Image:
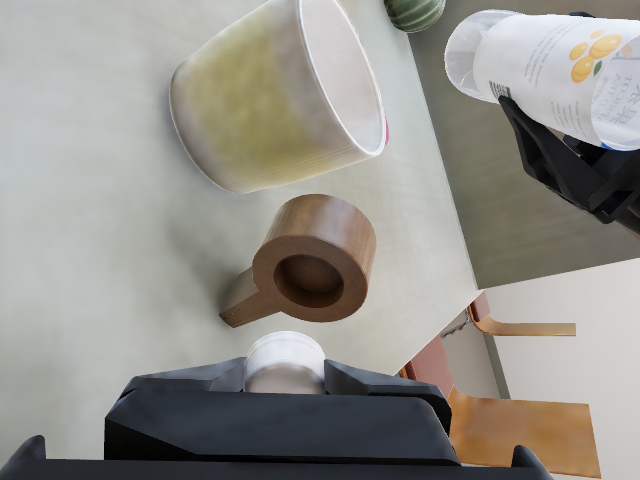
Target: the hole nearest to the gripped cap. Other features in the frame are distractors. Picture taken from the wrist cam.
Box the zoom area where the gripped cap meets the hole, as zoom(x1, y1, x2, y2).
zoom(180, 230, 430, 480)
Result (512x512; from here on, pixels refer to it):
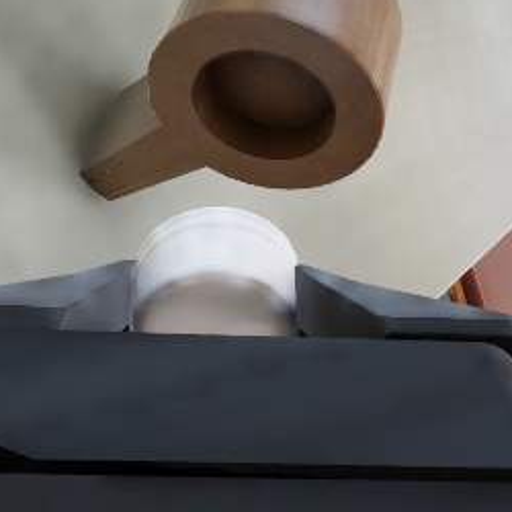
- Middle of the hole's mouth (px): (262, 107)
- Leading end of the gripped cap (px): (217, 272)
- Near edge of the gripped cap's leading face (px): (234, 206)
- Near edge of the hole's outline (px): (280, 55)
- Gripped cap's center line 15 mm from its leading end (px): (215, 327)
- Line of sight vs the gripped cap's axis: 40 degrees
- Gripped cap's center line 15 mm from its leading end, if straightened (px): (195, 338)
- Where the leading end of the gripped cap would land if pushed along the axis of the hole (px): (261, 137)
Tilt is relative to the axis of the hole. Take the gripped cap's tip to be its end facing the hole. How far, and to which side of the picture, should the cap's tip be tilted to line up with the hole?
11° to the right
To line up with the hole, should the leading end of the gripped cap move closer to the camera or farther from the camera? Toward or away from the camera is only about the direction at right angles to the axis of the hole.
Closer
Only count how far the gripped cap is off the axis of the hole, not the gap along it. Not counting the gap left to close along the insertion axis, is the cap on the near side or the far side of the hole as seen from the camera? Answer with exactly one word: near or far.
far
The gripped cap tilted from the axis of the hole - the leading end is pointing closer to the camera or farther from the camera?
Farther
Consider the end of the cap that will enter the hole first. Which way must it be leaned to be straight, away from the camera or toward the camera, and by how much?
Toward the camera, 17°
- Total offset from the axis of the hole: 9.5 mm
